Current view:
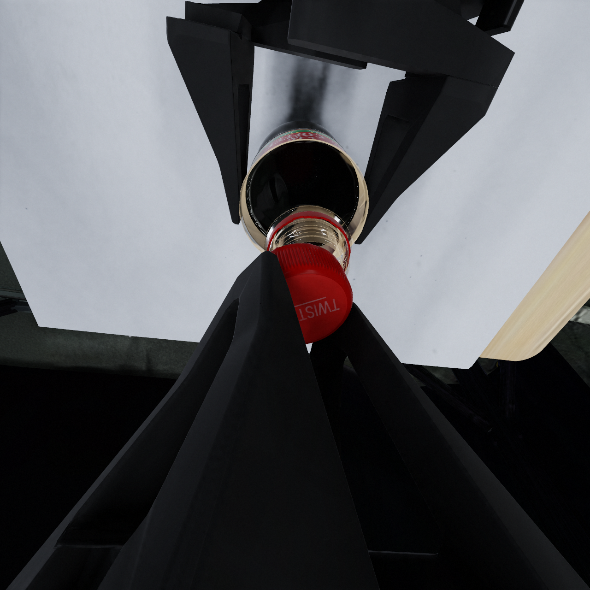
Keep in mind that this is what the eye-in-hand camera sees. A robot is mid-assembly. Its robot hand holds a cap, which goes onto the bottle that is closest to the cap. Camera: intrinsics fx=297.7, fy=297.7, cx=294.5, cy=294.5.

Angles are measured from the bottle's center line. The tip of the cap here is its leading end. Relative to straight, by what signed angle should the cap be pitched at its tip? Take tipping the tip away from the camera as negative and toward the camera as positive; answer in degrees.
-3°

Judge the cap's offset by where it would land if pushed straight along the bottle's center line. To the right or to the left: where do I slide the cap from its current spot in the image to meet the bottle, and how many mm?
To the right, 5 mm

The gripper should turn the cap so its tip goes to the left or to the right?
So the tip goes to the right.
